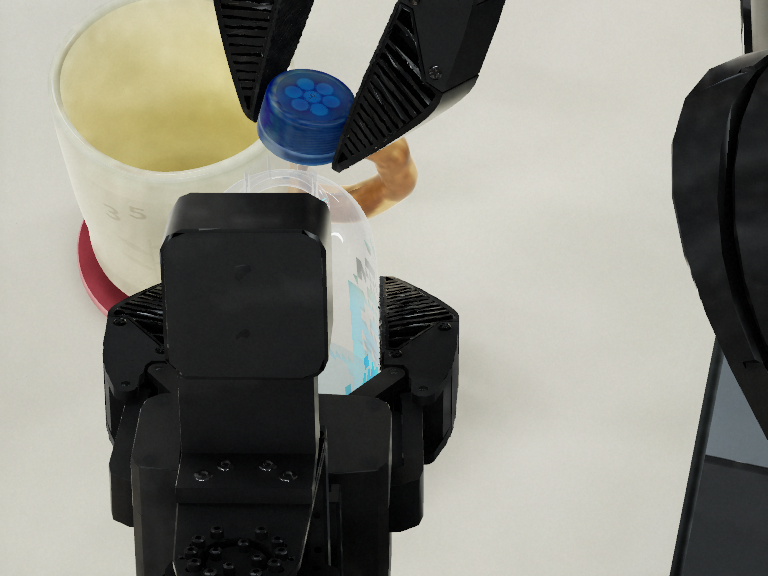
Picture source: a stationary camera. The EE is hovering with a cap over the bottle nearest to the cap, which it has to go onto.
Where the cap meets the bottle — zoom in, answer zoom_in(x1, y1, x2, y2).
zoom_in(230, 60, 430, 260)
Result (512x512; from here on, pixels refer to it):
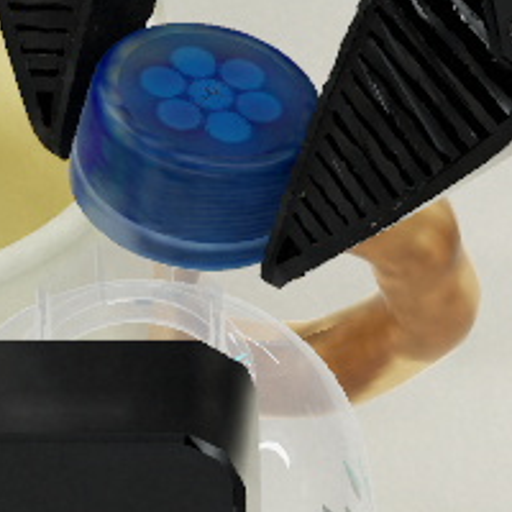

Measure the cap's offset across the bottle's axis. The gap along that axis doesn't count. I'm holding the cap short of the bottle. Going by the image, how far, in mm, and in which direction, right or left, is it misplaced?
9 mm, right

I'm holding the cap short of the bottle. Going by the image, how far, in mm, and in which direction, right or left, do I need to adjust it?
9 mm, left

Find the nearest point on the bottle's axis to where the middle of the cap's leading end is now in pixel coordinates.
(122, 258)

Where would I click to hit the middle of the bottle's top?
(127, 317)

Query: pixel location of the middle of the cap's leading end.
(186, 191)

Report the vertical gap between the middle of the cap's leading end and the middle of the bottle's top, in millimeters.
13

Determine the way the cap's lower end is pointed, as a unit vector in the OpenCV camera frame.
[-0.20, 0.71, 0.67]

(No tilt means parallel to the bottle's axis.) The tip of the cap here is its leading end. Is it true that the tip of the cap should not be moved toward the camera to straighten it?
Yes

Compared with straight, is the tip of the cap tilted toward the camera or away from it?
The tip is tilted 12° toward the camera.

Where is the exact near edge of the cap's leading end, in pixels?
(198, 273)

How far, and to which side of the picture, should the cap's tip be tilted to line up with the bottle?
13° to the right

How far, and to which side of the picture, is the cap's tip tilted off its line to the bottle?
13° to the left

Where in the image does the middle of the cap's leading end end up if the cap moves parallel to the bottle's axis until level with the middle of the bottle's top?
(190, 251)

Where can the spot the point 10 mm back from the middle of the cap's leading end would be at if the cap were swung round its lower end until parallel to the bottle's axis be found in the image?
(183, 144)

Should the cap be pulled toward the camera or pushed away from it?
pulled

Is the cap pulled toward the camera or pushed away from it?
pushed

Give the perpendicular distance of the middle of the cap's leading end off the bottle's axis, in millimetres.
13
